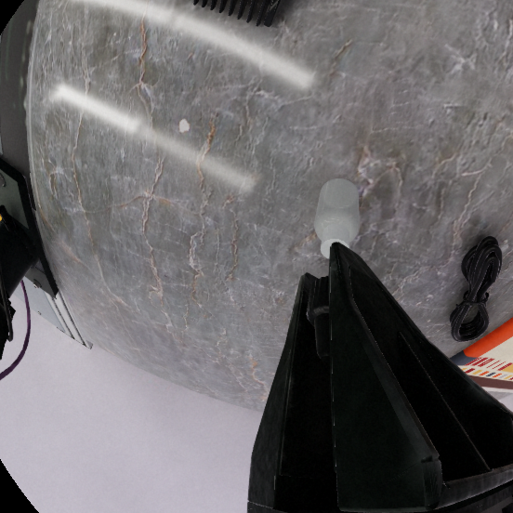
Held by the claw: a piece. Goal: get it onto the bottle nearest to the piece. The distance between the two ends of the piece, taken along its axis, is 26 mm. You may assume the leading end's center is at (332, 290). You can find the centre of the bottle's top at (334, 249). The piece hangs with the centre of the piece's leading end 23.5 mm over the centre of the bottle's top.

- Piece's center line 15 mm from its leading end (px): (330, 328)
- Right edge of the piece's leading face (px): (355, 292)
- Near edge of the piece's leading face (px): (333, 275)
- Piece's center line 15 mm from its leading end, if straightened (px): (329, 328)
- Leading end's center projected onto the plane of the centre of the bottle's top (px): (335, 244)
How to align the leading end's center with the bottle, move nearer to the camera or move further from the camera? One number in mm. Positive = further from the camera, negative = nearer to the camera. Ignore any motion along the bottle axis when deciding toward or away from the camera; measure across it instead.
+2.8
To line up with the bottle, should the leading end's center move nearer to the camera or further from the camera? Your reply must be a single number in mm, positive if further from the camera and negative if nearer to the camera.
+2.8
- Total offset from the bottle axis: 2.8 mm
